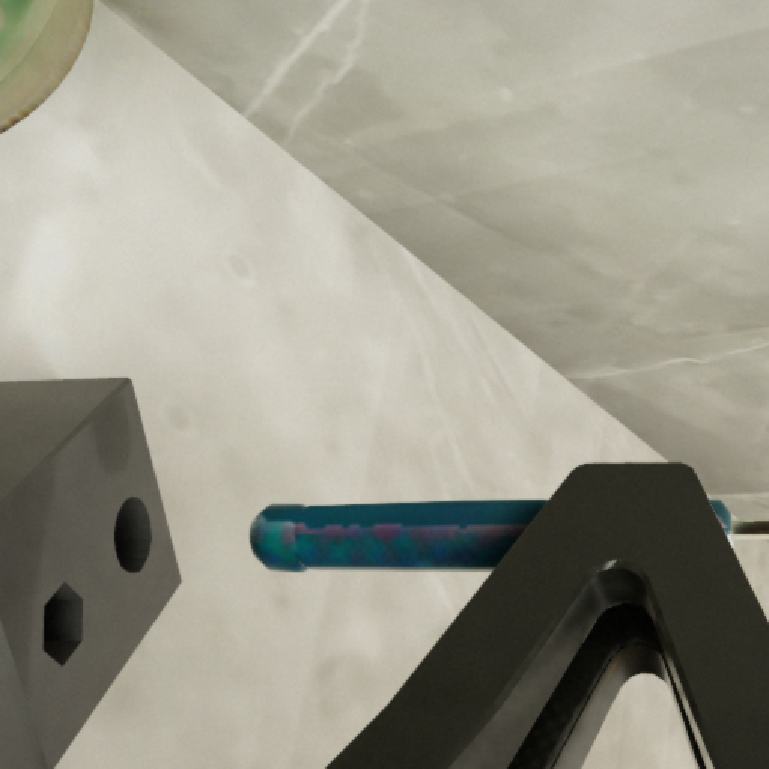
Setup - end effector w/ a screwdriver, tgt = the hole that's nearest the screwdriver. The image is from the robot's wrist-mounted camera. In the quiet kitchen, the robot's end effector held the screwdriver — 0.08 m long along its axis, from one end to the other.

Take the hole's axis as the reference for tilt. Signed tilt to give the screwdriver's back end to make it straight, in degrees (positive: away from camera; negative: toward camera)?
+4°
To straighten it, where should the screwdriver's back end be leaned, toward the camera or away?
It should be leaned away from the camera.
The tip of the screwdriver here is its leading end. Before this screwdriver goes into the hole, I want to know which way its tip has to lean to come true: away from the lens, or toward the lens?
Toward the lens
